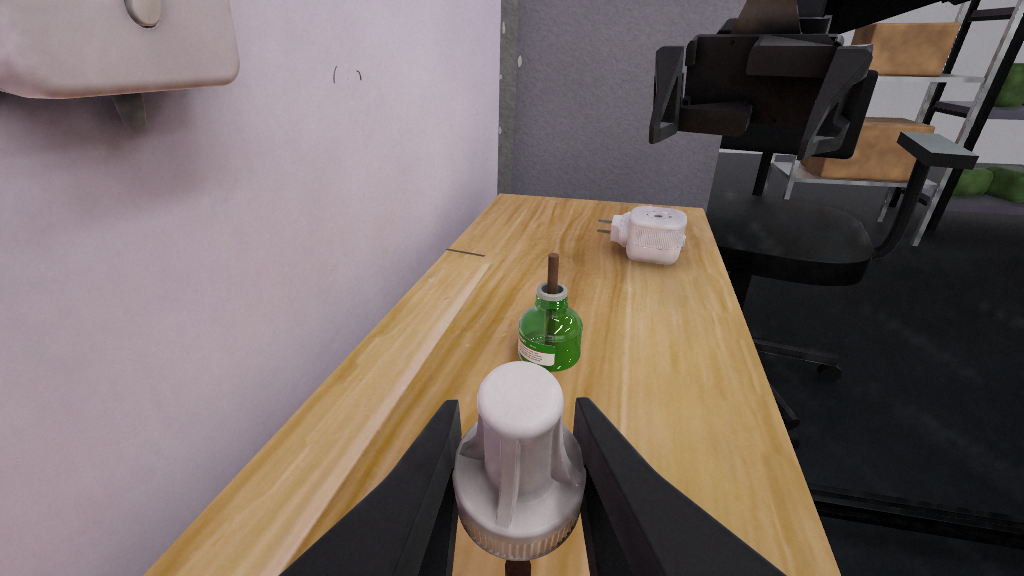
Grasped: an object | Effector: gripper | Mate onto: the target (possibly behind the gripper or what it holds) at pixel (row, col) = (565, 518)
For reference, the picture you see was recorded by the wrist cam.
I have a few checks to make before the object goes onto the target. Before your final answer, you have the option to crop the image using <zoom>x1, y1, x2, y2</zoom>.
<zoom>380, 306, 650, 576</zoom>
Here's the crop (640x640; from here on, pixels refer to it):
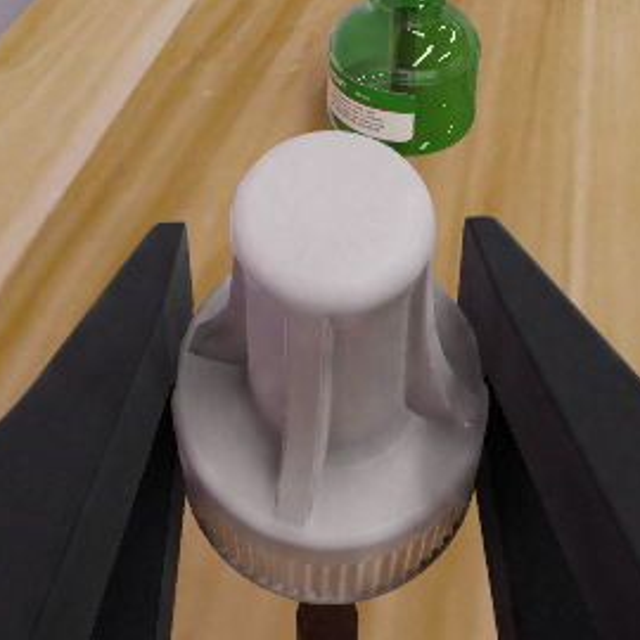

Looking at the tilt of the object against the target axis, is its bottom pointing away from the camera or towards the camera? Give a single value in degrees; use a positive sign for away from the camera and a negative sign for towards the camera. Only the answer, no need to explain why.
16

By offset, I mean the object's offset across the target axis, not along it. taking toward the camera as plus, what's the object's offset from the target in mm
+2 mm

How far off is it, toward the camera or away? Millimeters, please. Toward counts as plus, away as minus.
+2 mm

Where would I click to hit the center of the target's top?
[327, 614]

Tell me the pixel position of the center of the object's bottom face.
[328, 438]

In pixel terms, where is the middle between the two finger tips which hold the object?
[325, 265]

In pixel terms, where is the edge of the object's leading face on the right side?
[477, 441]

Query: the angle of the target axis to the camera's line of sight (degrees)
30

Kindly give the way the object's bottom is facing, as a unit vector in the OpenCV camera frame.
[0.00, 0.72, 0.69]

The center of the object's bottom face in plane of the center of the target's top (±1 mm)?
no

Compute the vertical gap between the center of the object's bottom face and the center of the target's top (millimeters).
32

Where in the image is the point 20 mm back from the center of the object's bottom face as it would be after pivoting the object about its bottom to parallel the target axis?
[330, 289]

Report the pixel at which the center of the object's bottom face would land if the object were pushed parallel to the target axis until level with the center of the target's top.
[326, 629]

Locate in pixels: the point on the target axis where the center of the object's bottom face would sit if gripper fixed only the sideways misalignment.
[329, 423]
